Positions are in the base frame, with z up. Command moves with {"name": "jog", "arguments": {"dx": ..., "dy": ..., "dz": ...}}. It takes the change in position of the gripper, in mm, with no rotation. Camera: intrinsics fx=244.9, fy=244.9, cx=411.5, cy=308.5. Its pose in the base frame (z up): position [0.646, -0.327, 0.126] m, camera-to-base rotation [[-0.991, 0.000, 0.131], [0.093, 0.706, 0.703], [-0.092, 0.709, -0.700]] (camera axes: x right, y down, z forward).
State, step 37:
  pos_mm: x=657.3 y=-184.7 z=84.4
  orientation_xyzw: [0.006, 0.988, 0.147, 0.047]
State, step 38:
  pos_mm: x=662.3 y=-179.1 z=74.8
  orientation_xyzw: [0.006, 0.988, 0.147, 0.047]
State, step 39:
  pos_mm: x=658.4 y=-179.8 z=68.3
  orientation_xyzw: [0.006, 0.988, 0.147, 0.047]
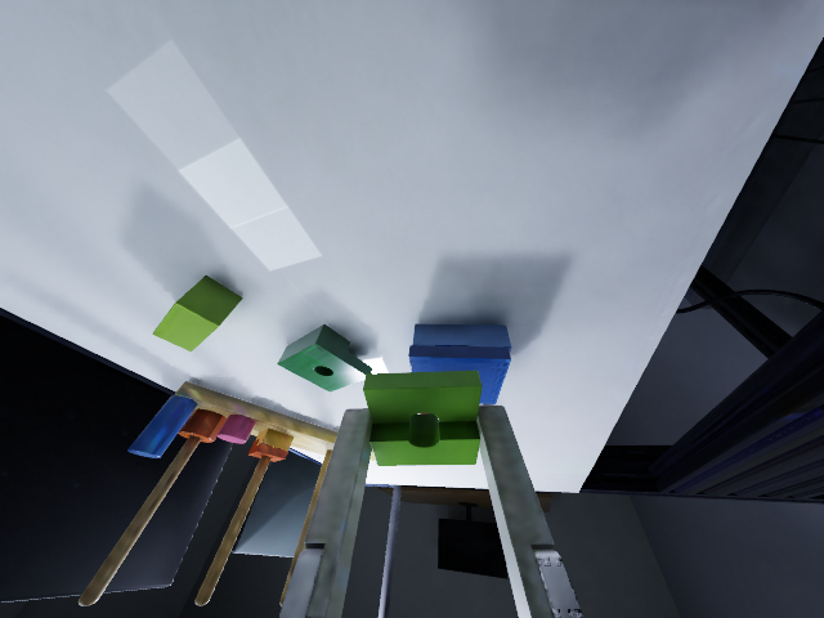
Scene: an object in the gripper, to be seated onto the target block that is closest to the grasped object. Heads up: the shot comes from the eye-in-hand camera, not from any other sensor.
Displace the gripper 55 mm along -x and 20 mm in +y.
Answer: {"name": "jog", "arguments": {"dx": -55.0, "dy": 20.0, "dz": 0.0}}
